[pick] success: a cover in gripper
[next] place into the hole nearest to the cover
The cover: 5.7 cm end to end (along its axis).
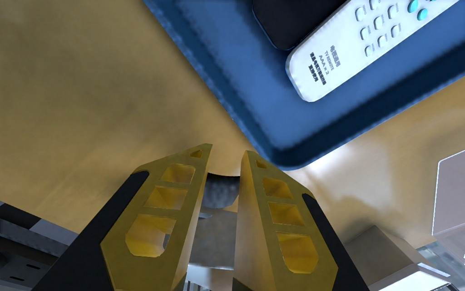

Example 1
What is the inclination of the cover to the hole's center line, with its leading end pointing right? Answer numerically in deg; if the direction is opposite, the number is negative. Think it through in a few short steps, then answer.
Leading end at [211, 204]
50 mm back along its center line: [218, 180]
If it were straight, that would be at [230, 184]
The difference has a component of 12.0 px left
At about 1.52 px/mm, that's 12.0 / 1.52 = 7.9 mm
Its back end leans asin(7.9 / 50) = 9° that way, so its leading end points right
Answer: 9

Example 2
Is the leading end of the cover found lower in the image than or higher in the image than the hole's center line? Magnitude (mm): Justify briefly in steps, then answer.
Leading end at [211, 204], hole at [192, 215]
Gap along the axis ≈ 18.5 mm
Pushed straight in, it lands at [207, 209]
Its miss has a component of 7.2 px up in the image
Scale that way ≈ 1.13 px/mm
Offset = 7.2 / 1.13 = 6.4 mm
Answer: higher, 6.4 mm

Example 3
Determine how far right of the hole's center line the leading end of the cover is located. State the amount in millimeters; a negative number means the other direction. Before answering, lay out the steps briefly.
Leading end at [211, 204], hole at [192, 215]
Gap along the axis ≈ 18.5 mm
Pushed straight in, it lands at [207, 209]
Its miss has a component of 13.9 px right
Scale that way ≈ 1.05 px/mm
Offset = 13.9 / 1.05 = 13.2 mm
Answer: 13.2
